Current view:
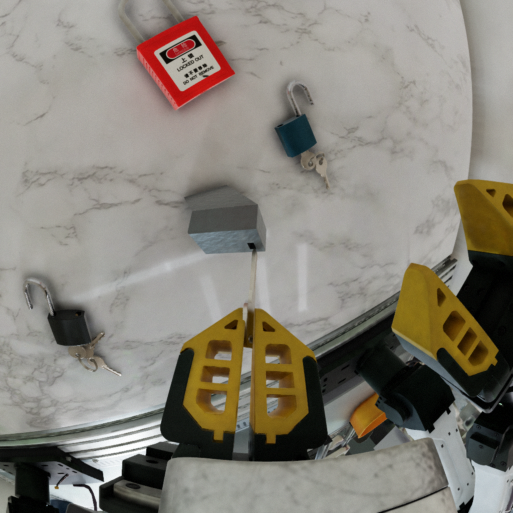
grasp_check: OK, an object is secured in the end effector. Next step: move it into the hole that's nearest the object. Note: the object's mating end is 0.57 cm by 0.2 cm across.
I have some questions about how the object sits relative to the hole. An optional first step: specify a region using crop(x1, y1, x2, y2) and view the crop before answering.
crop(190, 220, 290, 320)
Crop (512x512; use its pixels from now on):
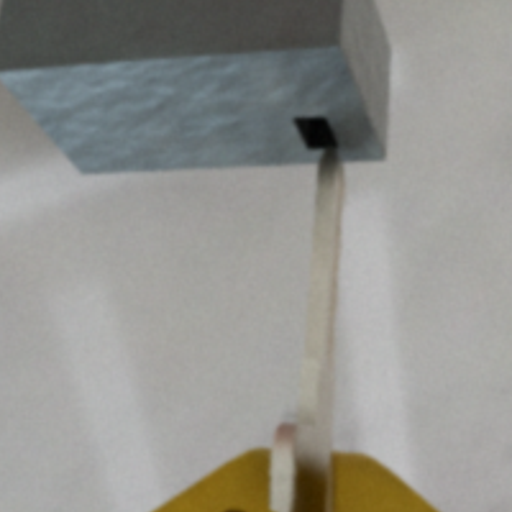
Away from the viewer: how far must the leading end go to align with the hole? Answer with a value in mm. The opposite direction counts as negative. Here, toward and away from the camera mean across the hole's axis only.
-2
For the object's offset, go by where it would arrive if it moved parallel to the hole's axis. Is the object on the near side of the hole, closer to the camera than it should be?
No
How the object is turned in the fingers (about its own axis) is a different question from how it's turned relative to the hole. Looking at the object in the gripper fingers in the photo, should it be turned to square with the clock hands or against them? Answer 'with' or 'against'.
with
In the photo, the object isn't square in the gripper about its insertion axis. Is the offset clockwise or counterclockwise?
Counterclockwise
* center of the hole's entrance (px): [316, 133]
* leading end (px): [333, 152]
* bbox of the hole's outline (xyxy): [291, 116, 339, 149]
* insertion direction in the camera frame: [0.05, -0.90, 0.42]
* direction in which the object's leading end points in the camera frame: [0.06, -0.92, 0.38]
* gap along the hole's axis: 1 mm
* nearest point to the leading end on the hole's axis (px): [315, 140]
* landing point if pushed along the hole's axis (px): [333, 145]
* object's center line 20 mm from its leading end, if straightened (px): [322, 330]
